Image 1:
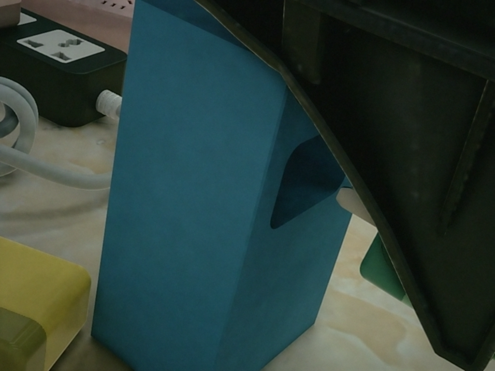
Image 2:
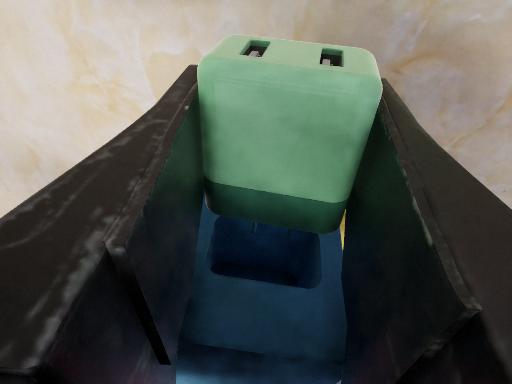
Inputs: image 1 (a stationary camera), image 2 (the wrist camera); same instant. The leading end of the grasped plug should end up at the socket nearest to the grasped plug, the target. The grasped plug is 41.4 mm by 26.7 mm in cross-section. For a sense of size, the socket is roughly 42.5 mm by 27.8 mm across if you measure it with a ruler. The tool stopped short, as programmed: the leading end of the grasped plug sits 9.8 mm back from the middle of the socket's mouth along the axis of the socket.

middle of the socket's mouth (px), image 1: (318, 170)
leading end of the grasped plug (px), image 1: (346, 186)
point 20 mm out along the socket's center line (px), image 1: (377, 202)
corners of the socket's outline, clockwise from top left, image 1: (290, 148), (366, 112), (341, 188), (266, 235)
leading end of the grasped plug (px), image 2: (271, 233)
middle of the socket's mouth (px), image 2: (266, 248)
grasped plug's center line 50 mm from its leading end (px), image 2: (287, 100)
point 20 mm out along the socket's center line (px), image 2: (276, 215)
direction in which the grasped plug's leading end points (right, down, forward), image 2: [-0.05, 0.77, 0.64]
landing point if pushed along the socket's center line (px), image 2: (266, 248)
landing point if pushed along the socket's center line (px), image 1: (318, 171)

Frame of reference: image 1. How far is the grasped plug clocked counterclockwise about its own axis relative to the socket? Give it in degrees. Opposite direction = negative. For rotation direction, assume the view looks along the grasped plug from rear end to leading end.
-7

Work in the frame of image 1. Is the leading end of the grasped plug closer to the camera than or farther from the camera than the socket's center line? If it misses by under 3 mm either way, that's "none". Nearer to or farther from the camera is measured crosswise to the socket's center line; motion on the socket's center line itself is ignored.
none

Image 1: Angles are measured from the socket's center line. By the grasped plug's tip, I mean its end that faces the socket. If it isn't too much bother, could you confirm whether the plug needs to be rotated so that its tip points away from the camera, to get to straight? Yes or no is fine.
Yes

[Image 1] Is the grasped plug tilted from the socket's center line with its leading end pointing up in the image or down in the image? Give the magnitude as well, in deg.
up, 2 degrees
